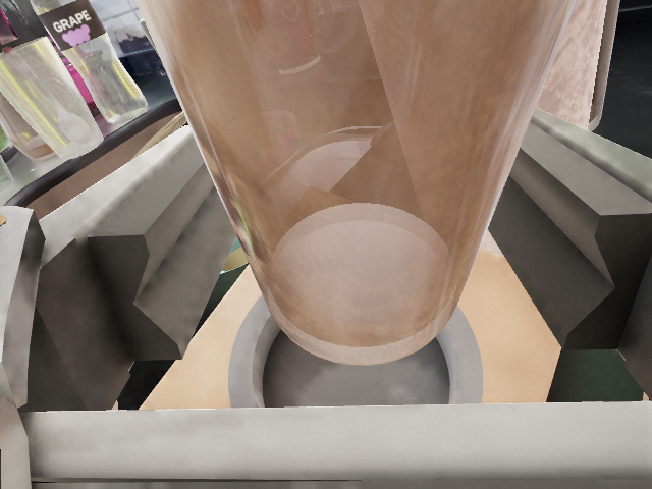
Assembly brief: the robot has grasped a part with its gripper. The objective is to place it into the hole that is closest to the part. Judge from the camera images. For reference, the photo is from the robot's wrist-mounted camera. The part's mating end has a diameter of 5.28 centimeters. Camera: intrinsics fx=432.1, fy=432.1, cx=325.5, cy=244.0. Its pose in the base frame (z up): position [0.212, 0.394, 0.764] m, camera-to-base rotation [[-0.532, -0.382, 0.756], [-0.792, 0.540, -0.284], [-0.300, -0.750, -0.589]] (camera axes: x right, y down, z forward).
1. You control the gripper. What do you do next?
Swing the part's back end 7.1° to the near side, pivoting on its leading end. Shift the part 4.2 mm left and 17.9 mm to the near side. Then push it straight in.
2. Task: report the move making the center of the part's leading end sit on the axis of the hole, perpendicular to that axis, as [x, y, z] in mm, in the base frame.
[-11.6, 13.6, -4.3]
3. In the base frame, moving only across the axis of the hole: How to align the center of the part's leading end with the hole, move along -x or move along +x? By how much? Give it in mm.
-x, 11.6 mm
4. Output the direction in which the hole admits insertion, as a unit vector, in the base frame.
[0.35, 0.00, -0.94]
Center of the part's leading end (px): [360, 281]
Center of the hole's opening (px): [352, 359]
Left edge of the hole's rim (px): [251, 367]
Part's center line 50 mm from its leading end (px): [356, 118]
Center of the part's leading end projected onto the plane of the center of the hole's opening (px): [361, 299]
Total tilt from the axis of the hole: 7.3°
